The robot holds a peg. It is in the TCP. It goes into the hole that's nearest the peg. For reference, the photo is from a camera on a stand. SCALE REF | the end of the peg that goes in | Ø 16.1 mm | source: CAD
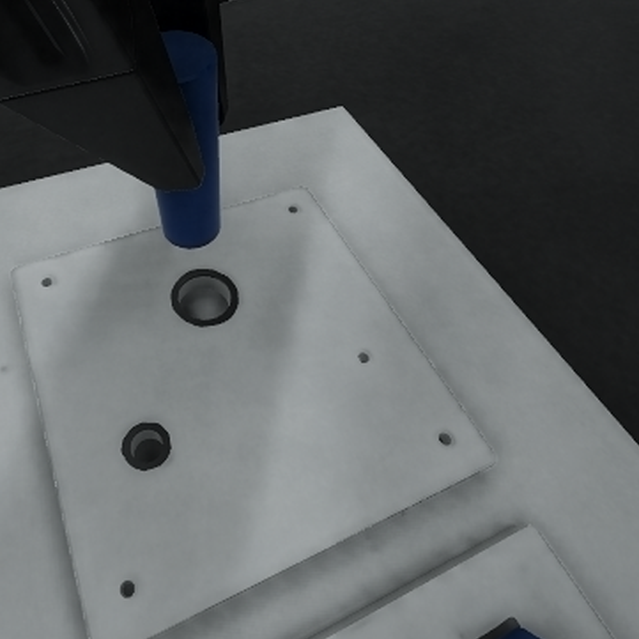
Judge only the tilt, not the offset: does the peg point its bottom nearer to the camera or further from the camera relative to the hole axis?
further
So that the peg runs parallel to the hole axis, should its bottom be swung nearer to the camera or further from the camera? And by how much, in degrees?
nearer, 2°
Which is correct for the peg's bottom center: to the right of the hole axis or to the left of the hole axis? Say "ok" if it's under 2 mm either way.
left
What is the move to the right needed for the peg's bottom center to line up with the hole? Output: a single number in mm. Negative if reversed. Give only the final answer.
+4
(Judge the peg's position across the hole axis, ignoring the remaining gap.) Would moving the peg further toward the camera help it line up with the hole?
Yes
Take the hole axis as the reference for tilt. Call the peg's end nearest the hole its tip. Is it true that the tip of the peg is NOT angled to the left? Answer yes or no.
yes
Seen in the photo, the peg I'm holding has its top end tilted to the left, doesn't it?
Yes
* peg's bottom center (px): (191, 226)
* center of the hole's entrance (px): (204, 296)
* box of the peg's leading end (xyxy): [162, 204, 220, 250]
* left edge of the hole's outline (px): (177, 296)
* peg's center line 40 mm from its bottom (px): (177, 101)
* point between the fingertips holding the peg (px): (193, 149)
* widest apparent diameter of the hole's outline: 53 px
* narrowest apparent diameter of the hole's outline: 45 px
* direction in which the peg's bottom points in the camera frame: [0.03, 0.51, 0.86]
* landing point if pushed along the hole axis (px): (191, 283)
